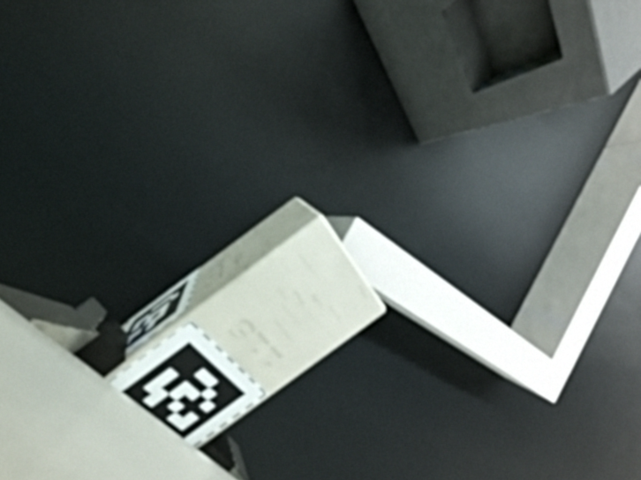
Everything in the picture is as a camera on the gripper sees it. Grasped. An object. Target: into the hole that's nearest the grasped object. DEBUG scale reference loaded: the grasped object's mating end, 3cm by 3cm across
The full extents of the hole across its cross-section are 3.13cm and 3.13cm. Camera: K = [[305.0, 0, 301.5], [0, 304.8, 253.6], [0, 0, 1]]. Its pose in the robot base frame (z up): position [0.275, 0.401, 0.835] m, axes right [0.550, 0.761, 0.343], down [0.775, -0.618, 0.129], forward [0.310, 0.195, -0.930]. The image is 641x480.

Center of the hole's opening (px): (496,32)
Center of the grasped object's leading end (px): (337,247)
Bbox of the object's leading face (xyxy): [296, 195, 388, 311]
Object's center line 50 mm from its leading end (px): (191,355)
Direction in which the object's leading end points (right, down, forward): [0.80, -0.59, -0.02]
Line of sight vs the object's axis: 85 degrees
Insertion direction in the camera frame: [0.76, -0.62, 0.19]
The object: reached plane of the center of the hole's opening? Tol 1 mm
No
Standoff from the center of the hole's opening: 88.4 mm
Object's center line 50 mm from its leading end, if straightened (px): (183,375)
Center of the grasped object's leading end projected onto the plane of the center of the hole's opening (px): (536,82)
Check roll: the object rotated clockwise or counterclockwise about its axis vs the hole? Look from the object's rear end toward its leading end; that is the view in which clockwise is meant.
Clockwise
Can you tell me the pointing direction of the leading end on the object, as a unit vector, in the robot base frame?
[-0.03, 0.97, 0.22]
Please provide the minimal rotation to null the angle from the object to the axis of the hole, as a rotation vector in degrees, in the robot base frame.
[-13, 0, -2]
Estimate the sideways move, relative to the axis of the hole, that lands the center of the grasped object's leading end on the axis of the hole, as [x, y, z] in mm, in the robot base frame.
[-19.9, 0.0, -6.4]
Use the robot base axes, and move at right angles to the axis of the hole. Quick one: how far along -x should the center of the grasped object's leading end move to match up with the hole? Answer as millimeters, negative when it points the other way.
19.9
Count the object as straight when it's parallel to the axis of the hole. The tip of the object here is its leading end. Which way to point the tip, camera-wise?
Away from the camera.
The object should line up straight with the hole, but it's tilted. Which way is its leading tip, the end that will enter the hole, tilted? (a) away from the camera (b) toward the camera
b
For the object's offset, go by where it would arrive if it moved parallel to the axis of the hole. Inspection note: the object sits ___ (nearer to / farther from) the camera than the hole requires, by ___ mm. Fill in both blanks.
Nearer to, 1.2 mm
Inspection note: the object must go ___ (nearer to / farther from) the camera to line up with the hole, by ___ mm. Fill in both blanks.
Farther from, 1.2 mm
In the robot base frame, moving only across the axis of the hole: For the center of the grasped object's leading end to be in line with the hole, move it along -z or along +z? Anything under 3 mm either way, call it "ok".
-z
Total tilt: 13 degrees
